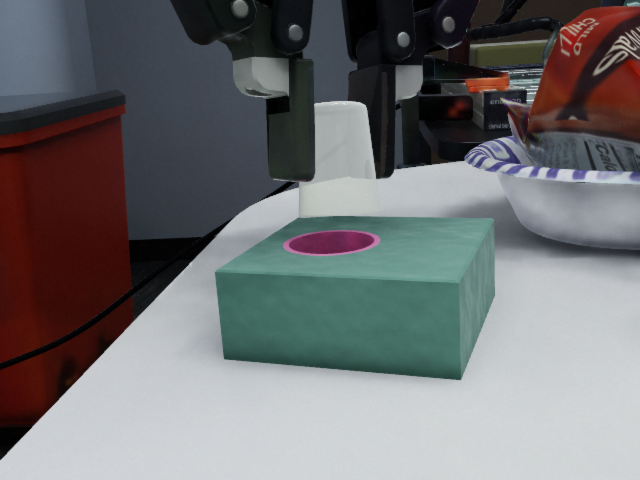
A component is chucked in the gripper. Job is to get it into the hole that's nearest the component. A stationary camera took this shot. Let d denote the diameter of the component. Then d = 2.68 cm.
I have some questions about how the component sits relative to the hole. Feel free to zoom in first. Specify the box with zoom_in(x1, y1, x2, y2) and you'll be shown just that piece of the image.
zoom_in(220, 30, 480, 290)
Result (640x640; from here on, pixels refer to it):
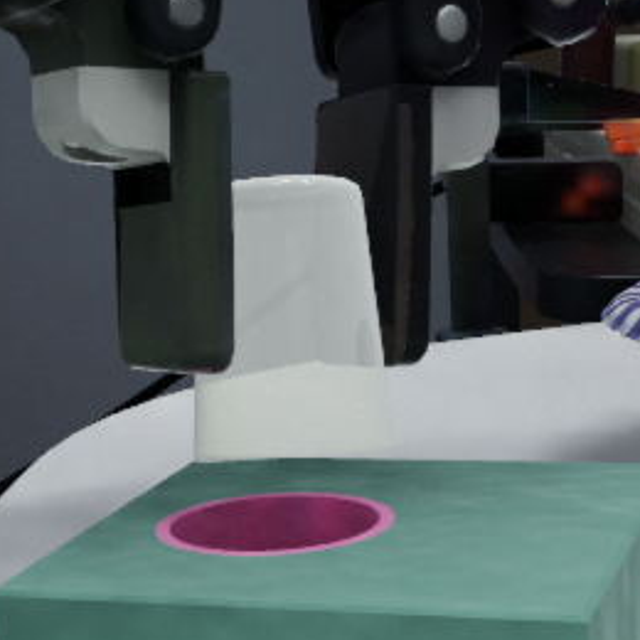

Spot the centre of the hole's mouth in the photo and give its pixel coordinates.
(274, 522)

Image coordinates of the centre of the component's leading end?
(294, 456)

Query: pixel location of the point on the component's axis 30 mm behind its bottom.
(281, 230)

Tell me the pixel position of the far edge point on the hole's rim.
(273, 496)

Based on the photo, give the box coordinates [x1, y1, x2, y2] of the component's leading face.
[194, 450, 395, 462]

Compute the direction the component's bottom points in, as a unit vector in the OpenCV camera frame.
[0.06, 1.00, 0.02]

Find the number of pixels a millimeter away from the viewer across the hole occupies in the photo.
1.9

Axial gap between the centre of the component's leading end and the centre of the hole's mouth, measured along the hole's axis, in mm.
9.6 mm

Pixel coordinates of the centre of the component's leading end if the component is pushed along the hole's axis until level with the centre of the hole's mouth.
(298, 526)

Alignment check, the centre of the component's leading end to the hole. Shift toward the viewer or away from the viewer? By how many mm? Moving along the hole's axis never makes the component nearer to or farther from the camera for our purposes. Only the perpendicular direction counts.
away, 2.8 mm

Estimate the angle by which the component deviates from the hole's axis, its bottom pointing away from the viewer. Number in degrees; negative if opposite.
-13

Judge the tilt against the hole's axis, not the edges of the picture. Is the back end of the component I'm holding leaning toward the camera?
No.

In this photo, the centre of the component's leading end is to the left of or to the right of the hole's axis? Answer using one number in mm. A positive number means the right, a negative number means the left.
3.2
